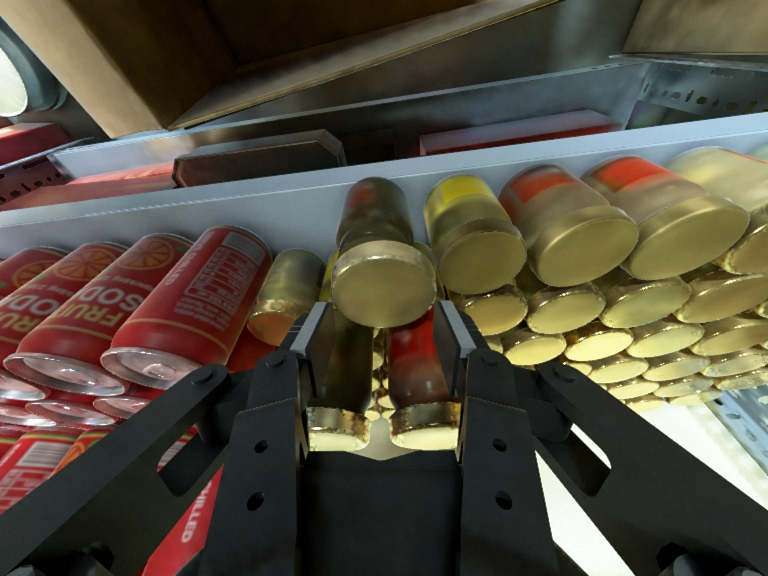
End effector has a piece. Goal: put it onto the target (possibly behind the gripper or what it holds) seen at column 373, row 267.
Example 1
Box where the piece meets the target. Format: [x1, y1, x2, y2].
[300, 140, 470, 310]
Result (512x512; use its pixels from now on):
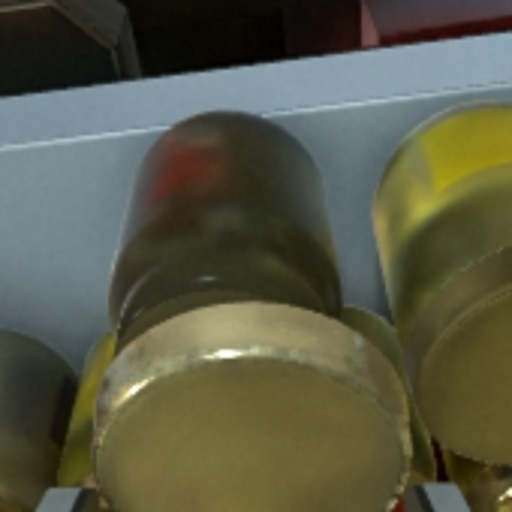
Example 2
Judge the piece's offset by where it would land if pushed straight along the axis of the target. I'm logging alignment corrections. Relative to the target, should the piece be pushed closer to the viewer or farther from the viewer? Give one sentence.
It should be pushed farther from the viewer.
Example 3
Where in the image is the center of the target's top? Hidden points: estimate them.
(222, 383)
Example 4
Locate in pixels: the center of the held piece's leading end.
(250, 429)
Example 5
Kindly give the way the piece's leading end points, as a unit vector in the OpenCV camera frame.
[-0.01, -0.72, 0.70]
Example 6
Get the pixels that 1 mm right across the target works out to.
5.1
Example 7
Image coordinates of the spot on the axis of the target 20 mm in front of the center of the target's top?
(219, 458)
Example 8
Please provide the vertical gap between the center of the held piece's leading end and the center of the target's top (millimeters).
22.5
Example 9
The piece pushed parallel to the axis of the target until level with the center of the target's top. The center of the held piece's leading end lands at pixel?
(250, 344)
